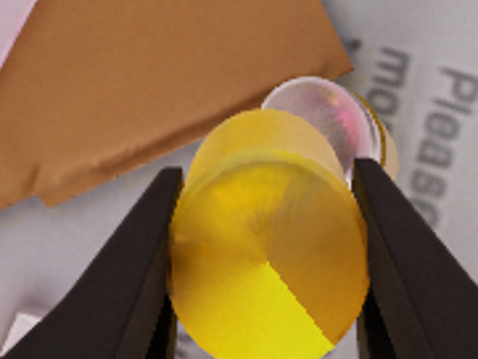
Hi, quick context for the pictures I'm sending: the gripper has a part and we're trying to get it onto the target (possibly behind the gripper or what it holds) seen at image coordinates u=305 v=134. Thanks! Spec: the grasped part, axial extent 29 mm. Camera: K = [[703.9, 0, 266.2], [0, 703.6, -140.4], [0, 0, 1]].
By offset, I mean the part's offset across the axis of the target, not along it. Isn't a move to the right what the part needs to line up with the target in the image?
Yes
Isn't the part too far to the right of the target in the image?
No
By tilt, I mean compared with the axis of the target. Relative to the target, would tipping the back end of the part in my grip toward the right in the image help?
No
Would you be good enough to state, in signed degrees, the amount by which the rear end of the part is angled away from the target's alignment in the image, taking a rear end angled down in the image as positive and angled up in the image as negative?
+16°
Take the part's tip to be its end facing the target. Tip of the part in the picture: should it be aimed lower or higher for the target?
lower
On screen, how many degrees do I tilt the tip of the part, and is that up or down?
16°, down
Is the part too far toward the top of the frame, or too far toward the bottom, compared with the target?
Too far toward the bottom
